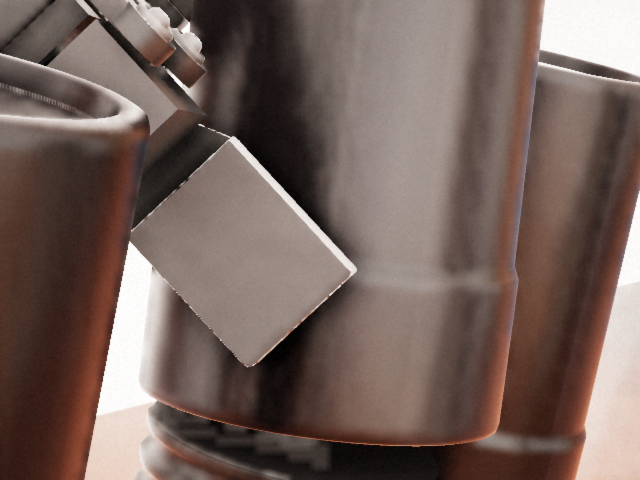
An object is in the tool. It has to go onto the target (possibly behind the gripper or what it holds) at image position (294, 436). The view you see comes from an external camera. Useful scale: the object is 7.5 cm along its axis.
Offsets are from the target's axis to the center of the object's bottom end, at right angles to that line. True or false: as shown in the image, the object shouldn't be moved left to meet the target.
False
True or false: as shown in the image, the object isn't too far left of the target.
True
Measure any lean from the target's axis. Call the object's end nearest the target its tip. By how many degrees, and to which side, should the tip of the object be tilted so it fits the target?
6° to the left
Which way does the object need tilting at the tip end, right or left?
Left
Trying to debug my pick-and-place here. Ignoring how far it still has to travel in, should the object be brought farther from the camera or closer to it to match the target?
Closer
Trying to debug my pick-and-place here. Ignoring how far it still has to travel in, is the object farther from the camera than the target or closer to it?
Farther
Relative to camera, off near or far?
Far
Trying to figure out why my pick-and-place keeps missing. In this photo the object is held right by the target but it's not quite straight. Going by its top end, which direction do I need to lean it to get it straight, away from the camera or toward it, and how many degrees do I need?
Toward the camera, 5°
